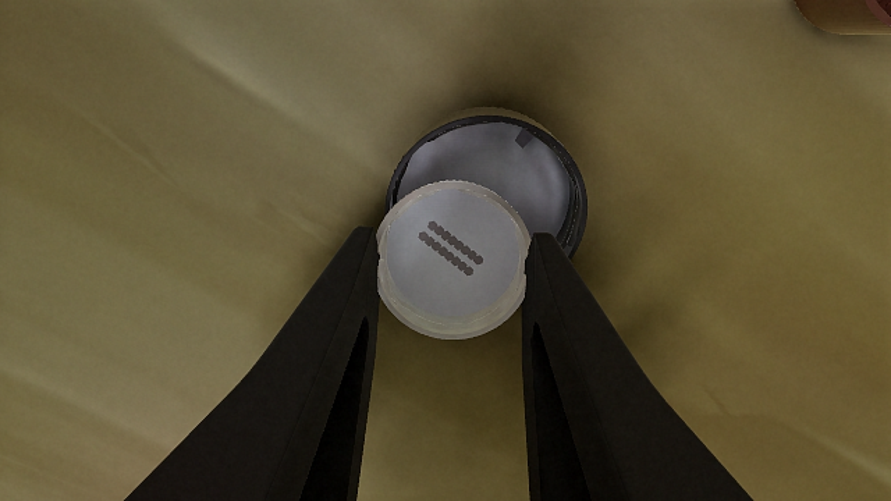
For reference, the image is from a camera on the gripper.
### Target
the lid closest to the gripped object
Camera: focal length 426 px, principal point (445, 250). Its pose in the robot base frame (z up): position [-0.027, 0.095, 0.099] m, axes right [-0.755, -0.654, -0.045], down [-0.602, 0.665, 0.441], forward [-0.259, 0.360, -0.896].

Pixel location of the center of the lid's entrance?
(484, 219)
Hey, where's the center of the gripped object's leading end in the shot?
(452, 251)
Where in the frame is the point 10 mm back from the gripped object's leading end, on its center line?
(452, 262)
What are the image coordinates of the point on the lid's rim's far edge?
(484, 301)
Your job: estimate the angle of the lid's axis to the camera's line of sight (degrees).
22 degrees
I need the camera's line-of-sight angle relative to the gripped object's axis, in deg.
12 degrees
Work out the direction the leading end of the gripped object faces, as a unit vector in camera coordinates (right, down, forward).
[0.02, -0.20, 0.98]
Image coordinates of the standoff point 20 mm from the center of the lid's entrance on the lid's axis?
(489, 263)
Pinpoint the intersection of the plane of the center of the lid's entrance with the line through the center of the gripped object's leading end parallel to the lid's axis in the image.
(453, 242)
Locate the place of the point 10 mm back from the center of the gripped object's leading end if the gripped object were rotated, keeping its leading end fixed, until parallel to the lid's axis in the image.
(451, 275)
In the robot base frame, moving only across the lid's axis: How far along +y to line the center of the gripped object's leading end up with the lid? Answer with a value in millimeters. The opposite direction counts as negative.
-8.6
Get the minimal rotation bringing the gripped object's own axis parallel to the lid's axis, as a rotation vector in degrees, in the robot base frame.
[-12, -8, 0]
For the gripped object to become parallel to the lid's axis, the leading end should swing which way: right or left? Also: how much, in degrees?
Right, 2 degrees
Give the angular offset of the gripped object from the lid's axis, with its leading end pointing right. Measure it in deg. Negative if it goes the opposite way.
-2
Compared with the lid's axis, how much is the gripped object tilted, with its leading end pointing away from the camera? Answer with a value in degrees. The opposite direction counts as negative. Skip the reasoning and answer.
14
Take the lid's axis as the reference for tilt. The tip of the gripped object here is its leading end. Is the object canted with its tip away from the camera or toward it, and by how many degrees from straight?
Tip away from the camera, 14°
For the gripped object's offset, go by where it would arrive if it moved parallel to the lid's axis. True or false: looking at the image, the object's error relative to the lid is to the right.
False
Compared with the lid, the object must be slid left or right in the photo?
Right
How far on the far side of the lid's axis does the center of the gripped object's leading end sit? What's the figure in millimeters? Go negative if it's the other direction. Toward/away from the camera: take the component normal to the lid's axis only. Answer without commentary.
5.4
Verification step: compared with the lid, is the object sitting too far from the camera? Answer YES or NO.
YES
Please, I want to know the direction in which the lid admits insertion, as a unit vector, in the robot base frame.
[0.00, 0.00, -1.00]
